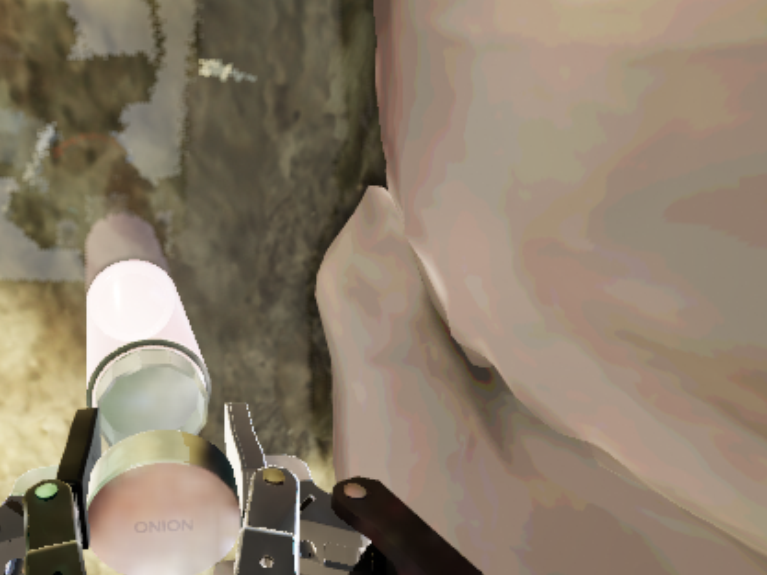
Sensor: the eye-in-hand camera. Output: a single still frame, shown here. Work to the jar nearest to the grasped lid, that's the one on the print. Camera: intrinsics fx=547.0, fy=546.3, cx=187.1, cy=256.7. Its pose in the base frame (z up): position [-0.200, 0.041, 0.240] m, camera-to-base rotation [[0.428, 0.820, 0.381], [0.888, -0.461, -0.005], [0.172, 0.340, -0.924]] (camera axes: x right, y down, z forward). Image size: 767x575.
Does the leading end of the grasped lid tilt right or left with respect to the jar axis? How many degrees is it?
right, 6.8 degrees
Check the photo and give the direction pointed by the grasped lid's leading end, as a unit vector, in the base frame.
[0.05, 0.11, -0.99]
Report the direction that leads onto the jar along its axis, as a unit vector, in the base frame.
[0.00, 0.00, -1.00]
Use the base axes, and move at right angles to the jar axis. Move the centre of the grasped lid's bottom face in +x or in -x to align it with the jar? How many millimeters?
-x, 9 mm
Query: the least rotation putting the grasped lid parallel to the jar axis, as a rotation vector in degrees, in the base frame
[-6, 3, 0]
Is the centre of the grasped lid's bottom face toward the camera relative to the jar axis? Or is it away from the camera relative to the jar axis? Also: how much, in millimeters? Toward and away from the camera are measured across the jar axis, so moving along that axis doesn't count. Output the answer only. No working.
away, 10 mm
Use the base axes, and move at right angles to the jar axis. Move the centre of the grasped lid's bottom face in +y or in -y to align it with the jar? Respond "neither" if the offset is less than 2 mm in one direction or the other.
+y
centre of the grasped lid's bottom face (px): (162, 490)
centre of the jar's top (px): (153, 412)
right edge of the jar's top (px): (208, 400)
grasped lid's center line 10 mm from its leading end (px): (163, 517)
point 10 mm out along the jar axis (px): (156, 432)
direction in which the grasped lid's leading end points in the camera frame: [-0.05, -0.35, 0.94]
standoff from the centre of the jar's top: 24 mm
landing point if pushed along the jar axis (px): (153, 437)
